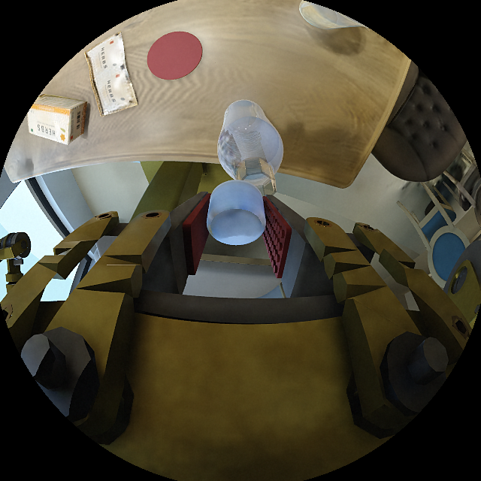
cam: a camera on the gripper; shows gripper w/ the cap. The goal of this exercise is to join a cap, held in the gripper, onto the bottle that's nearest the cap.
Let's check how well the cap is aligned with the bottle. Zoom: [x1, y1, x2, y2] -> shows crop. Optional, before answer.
[140, 120, 280, 260]
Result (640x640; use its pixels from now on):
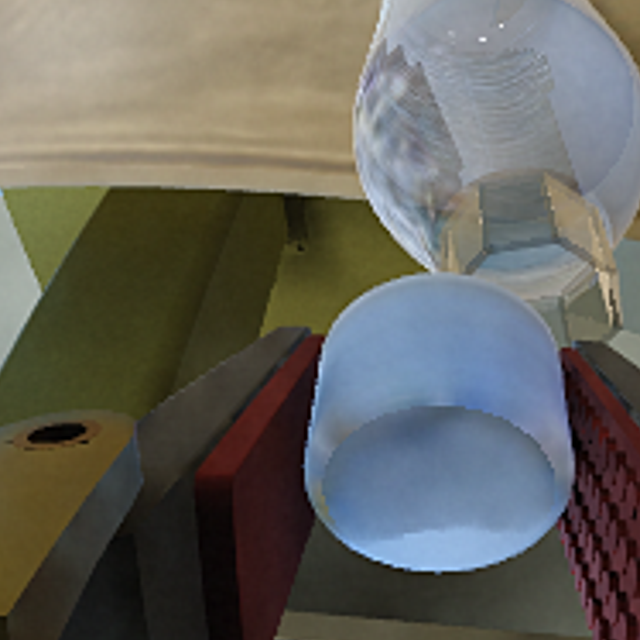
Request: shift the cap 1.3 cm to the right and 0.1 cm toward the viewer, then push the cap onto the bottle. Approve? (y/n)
No. Swing the cap's back end 3 degrees away from the viewer, pivoting on its leading end. Then make that move, and slide it straight on.
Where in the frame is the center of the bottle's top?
(534, 313)
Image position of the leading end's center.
(440, 372)
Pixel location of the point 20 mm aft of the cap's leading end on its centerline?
(439, 479)
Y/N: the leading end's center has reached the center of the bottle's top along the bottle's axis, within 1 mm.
no
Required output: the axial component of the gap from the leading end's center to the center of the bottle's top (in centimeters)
1.0 cm
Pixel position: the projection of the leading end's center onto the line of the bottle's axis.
(541, 359)
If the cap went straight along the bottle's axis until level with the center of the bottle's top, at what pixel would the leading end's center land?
(440, 325)
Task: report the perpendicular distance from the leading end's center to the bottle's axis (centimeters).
1.4 cm
